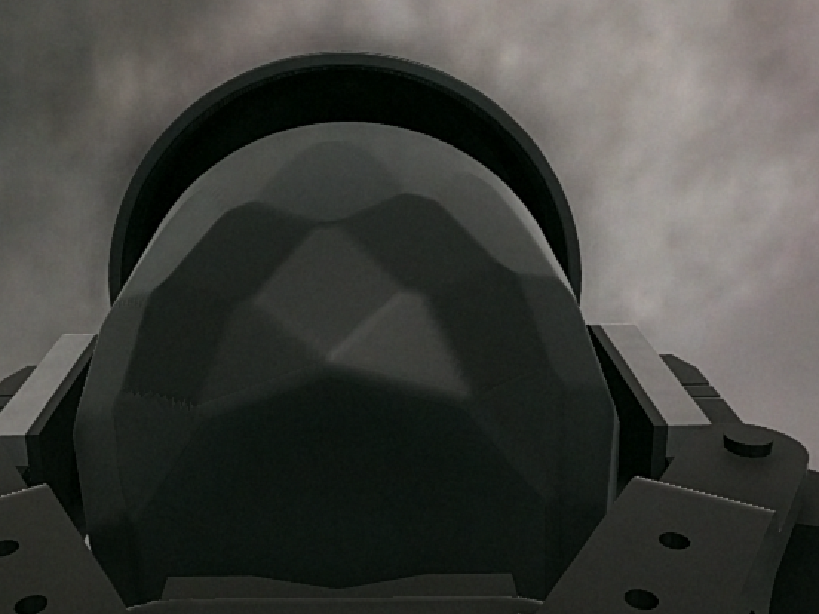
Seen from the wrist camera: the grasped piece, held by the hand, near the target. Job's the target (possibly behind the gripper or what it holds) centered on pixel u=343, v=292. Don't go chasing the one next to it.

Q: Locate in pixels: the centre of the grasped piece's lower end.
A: (348, 335)
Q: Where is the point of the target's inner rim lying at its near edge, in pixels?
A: (346, 64)
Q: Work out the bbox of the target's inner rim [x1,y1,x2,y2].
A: [121, 67, 568, 493]
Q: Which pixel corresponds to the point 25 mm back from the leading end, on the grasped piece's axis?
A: (346, 398)
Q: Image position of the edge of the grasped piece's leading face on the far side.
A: (345, 523)
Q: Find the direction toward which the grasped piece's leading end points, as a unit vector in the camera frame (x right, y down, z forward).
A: [0.03, -0.30, 0.95]
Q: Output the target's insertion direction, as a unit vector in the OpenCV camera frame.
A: [0.02, -0.27, 0.96]
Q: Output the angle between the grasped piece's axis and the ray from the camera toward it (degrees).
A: 22
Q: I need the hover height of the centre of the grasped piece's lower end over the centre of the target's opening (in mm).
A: 2
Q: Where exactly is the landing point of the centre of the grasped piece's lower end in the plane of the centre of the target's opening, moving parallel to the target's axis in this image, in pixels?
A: (348, 331)
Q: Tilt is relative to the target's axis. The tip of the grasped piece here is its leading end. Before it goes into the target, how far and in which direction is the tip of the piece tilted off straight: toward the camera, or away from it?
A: 2° toward the camera
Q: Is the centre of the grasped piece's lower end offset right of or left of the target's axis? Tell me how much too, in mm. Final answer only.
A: 1 mm right
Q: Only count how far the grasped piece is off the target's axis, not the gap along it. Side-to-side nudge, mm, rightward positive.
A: -1 mm
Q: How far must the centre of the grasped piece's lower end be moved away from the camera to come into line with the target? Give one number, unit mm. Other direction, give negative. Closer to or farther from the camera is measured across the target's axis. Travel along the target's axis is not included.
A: -7
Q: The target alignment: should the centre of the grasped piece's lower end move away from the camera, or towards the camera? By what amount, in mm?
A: 7 mm towards
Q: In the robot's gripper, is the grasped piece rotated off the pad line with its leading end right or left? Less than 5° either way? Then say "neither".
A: neither
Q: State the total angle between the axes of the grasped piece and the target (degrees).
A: 2
